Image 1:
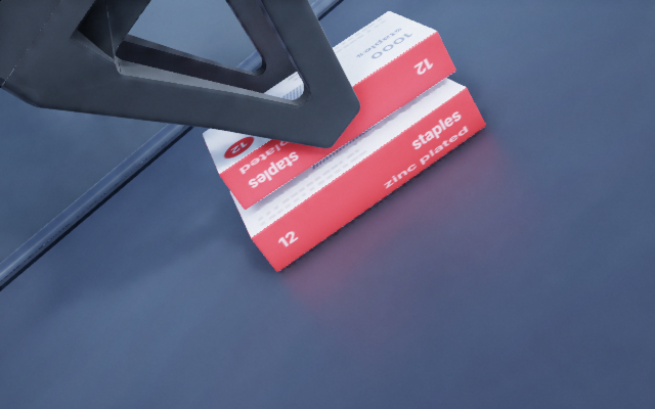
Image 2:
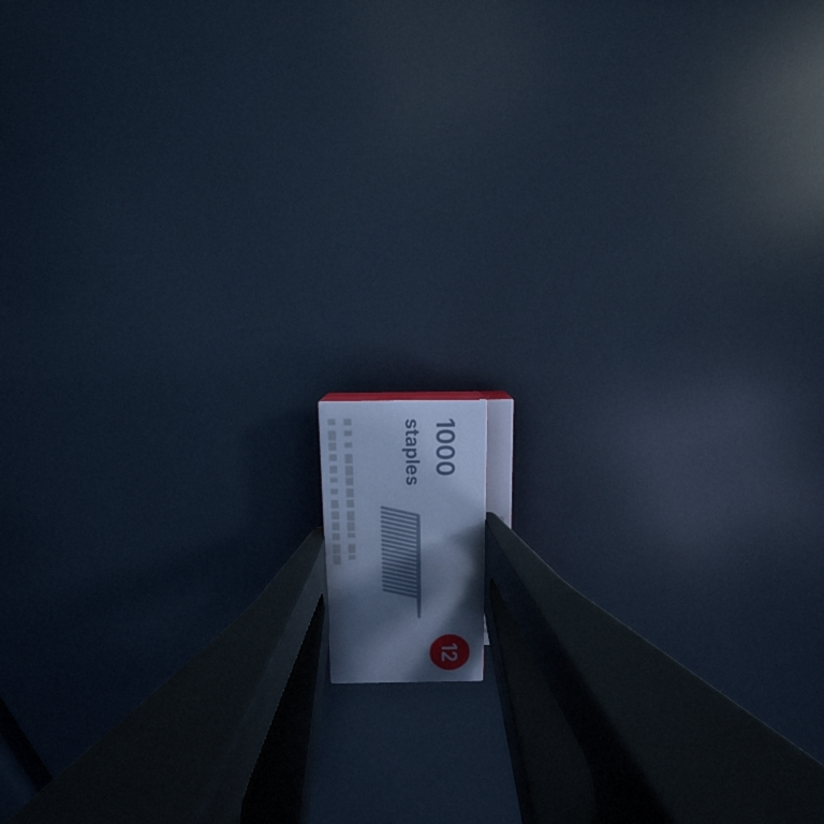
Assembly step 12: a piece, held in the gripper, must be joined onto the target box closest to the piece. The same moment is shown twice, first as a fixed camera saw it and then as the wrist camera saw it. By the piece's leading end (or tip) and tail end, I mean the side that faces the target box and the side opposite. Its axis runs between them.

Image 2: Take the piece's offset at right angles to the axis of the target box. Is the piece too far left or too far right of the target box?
left
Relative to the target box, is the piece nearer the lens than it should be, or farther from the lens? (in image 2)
Nearer
